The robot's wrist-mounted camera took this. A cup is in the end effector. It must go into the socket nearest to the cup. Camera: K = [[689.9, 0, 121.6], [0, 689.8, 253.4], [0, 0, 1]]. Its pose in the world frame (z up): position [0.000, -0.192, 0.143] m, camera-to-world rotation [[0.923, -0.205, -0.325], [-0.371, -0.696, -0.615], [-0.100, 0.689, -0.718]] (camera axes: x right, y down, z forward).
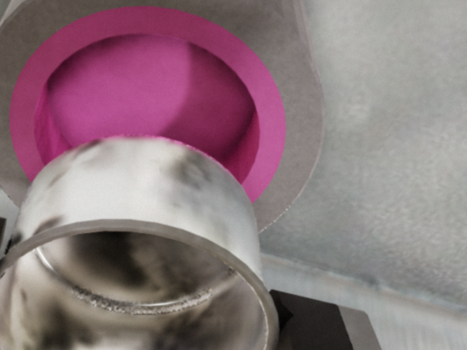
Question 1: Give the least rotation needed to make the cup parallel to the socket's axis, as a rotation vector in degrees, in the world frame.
[0, -1, 0]

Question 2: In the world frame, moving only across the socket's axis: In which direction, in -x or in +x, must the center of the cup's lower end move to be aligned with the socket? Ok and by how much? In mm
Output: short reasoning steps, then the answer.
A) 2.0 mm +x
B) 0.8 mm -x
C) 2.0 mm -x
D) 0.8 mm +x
Move right ≈ -0.8 mm, along [0.89, -0.45, 0.00]
Move away from the camera ≈ -3.3 mm, along [-0.45, -0.89, 0.00]
x: -0.8 × 0.89 + -3.3 × -0.45 = 0.8 mm
=> D

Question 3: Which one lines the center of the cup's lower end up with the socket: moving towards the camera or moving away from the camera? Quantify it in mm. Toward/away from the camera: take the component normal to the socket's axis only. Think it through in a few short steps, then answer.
Leading end at x=138, y=228, socket at x=145, y=139
Gap along the axis ≈ 21.2 mm
Pushed straight in, it lands at x=147, y=154
Its miss has a component of 14.5 px away from the camera
Scale that way ≈ 4.4 px/mm
Offset = 14.5 / 4.4 = 3.3 mm
=> 3.3 mm towards

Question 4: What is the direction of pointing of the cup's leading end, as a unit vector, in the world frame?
[-0.01, -0.01, -1.00]

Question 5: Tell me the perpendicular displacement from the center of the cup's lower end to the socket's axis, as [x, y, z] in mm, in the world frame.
[0.8, 3.3, 0.0]

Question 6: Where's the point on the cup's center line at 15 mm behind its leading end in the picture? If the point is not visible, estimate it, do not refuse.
x=131, y=292

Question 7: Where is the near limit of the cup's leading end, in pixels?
x=151, y=130

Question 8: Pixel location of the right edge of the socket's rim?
x=257, y=153

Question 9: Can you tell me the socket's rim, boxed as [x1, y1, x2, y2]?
[33, 33, 259, 223]

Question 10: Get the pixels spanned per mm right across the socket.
5.4

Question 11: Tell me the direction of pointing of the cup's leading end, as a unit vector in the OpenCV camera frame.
[0.09, -0.68, 0.73]

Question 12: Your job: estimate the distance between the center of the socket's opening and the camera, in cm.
13.1 cm

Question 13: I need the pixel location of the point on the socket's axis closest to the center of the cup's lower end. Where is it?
x=135, y=212
